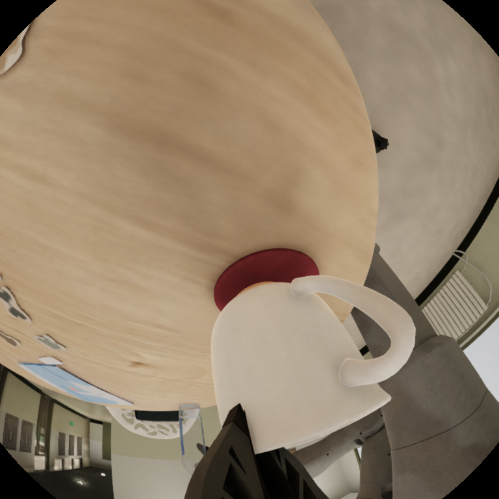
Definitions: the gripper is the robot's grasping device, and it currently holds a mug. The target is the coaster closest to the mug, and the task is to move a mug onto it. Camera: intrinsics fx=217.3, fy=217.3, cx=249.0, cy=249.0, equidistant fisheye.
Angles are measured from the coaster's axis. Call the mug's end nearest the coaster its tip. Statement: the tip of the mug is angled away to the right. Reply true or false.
false
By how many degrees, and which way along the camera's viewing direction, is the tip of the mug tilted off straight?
4° away from the camera
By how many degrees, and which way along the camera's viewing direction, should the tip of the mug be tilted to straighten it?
4° toward the camera
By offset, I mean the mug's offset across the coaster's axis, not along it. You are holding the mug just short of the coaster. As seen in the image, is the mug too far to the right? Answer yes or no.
No
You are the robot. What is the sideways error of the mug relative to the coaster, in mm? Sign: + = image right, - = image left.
-8 mm
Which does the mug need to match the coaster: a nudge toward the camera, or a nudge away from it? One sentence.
It needs a nudge away from the camera.
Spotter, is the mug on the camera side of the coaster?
Yes
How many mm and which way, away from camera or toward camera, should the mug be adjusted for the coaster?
12 mm away from the camera.
